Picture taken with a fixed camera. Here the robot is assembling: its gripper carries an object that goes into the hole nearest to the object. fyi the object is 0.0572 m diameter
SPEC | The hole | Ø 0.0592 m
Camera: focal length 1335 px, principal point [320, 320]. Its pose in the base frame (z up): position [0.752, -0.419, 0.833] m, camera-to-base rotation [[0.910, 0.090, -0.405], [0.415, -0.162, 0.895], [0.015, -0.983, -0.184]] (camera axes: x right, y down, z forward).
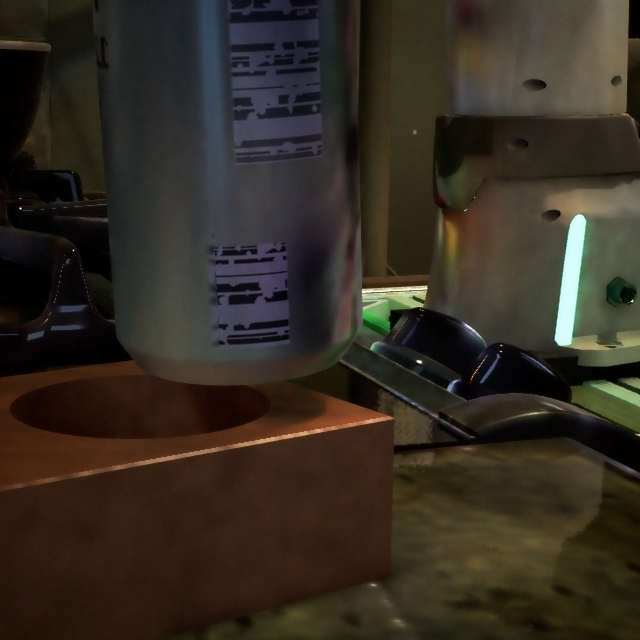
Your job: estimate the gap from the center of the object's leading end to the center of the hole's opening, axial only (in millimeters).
10 mm

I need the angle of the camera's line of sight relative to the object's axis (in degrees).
74°

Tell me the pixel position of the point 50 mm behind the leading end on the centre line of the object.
[231, 140]

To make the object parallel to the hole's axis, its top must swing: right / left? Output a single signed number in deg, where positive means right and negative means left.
3

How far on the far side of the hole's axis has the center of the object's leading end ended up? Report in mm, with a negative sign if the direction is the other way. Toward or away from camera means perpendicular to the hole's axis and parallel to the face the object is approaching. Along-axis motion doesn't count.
6

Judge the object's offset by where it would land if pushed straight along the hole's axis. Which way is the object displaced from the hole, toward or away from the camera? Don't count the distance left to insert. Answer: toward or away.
away

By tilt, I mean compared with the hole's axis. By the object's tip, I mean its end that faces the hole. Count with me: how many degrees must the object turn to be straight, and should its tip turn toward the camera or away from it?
4 degrees, toward the camera.

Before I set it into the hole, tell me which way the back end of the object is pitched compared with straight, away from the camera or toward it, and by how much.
Toward the camera by 4°

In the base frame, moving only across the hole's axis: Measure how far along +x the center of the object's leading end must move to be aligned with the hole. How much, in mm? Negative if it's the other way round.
-17

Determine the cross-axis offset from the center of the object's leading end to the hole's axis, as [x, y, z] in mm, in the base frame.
[-16.7, -17.1, 0.0]

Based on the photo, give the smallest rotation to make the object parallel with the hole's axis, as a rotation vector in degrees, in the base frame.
[-5, 1, 0]

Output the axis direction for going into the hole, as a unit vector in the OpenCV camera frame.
[-0.01, 0.98, 0.18]

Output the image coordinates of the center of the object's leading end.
[241, 354]

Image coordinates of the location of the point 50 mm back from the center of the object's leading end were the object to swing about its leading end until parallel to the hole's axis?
[242, 139]

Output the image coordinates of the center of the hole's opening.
[142, 403]

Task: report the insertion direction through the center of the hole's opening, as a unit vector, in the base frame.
[0.00, 0.00, -1.00]

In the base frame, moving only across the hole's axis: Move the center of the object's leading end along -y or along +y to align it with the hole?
-y

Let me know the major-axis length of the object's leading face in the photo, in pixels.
216 px

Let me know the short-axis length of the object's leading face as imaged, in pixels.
61 px

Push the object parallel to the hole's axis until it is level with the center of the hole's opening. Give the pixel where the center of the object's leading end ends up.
[241, 396]
